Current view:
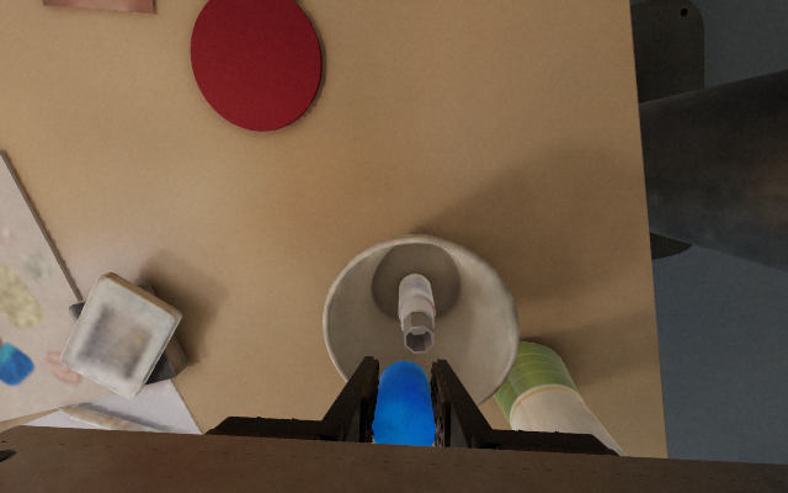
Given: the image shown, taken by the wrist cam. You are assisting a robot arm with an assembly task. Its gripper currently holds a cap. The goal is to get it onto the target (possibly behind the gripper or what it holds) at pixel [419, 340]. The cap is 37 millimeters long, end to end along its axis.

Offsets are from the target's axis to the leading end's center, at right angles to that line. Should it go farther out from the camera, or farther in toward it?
Farther in toward the camera, 2.8 mm.
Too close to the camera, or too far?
Too far.
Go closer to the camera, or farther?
Closer.
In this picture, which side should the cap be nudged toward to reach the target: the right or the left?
It should be nudged toward the right.
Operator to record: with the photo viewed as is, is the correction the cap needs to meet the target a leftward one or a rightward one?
Rightward
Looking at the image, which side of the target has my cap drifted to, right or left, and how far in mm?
Left, 8.8 mm
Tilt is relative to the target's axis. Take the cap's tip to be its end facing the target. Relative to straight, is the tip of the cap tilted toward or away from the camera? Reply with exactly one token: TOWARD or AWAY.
AWAY
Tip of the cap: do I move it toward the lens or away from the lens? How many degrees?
Toward the lens, 11°
